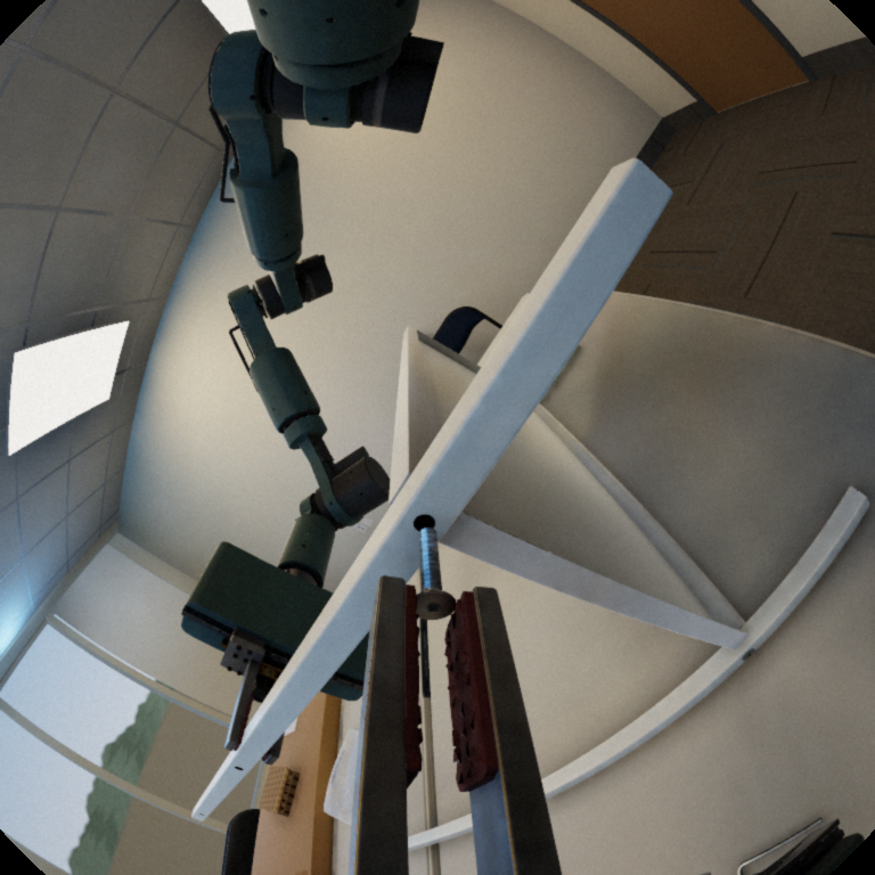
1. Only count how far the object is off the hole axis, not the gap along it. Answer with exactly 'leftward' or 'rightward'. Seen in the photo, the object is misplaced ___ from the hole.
rightward
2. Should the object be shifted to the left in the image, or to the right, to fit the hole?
It should be shifted to the left.
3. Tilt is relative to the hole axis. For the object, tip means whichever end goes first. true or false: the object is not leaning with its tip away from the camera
true
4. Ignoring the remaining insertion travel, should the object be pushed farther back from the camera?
Yes.
